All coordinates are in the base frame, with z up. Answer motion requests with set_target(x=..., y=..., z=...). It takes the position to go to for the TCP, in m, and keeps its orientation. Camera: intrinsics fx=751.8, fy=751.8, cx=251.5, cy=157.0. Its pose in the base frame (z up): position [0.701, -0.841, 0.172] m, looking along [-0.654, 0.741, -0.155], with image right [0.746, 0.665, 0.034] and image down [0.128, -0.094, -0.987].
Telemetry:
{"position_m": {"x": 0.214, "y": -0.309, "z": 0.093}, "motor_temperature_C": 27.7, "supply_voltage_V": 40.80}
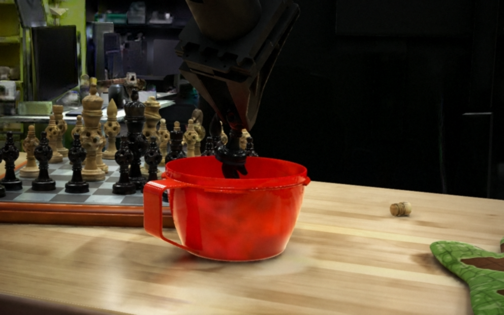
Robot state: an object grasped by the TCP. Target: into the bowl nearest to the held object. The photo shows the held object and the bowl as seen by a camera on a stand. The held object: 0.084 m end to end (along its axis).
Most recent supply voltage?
40.80 V
